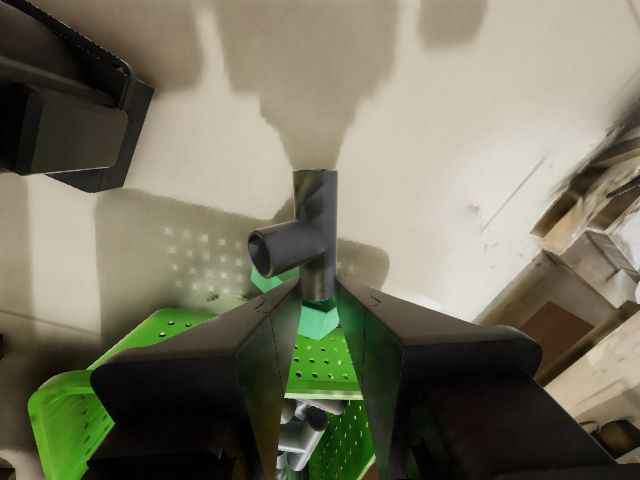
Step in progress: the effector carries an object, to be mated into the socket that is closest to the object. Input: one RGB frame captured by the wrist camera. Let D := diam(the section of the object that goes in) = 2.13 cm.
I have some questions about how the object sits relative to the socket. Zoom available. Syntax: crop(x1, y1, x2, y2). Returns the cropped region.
crop(220, 180, 420, 380)
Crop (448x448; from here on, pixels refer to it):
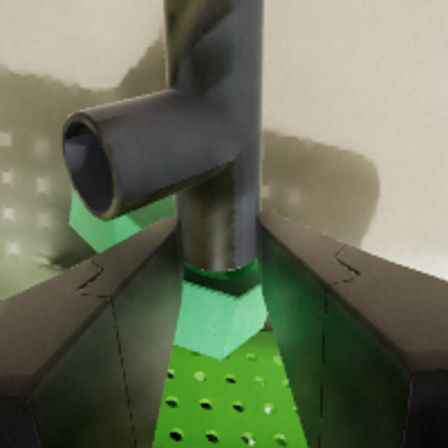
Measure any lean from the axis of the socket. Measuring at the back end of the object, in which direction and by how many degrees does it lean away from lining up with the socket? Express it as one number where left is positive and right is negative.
+14°
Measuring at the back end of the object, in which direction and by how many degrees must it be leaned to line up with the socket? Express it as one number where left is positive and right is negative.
-14°
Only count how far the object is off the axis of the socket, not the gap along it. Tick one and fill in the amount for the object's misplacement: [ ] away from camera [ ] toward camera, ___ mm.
Toward camera, 5 mm
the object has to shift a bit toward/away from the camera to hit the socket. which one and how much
away, 5 mm
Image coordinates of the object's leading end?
(218, 247)
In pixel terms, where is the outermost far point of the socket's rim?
(221, 229)
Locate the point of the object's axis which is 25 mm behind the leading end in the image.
(216, 156)
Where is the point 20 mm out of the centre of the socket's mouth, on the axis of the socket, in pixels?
(232, 186)
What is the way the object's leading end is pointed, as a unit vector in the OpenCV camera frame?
[0.02, 0.94, 0.35]
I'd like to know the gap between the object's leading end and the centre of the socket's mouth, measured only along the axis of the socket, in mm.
5
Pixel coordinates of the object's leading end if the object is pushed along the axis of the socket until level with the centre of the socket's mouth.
(214, 262)
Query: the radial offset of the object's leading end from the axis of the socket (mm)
5
